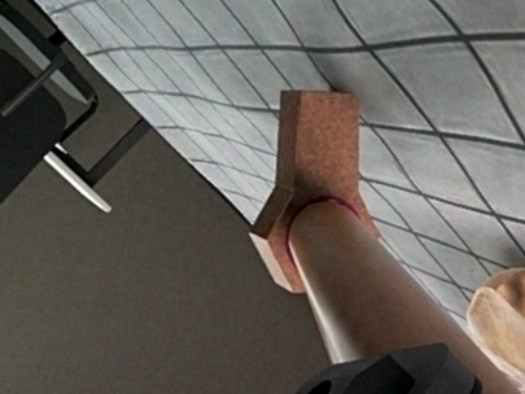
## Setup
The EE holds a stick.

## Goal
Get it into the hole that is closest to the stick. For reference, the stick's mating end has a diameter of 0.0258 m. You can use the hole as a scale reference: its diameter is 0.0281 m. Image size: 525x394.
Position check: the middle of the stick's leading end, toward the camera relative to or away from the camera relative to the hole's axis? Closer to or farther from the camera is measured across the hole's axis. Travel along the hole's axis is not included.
Toward
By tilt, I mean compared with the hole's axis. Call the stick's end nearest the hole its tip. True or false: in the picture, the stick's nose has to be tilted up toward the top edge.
False
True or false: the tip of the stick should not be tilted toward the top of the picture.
True
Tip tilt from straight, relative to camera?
16° away from the camera.
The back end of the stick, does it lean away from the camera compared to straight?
No
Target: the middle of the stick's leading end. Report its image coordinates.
(325,238)
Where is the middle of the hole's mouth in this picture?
(325,238)
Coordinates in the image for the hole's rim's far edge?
(357,251)
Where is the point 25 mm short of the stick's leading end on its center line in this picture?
(334,252)
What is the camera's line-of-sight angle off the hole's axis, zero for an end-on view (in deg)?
26
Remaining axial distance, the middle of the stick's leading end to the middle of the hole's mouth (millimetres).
7.3 mm
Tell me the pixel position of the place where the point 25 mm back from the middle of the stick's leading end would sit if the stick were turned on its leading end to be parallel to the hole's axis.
(357,250)
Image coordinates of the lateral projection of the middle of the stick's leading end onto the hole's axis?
(333,241)
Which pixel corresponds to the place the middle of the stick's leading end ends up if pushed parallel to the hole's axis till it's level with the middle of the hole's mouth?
(317,234)
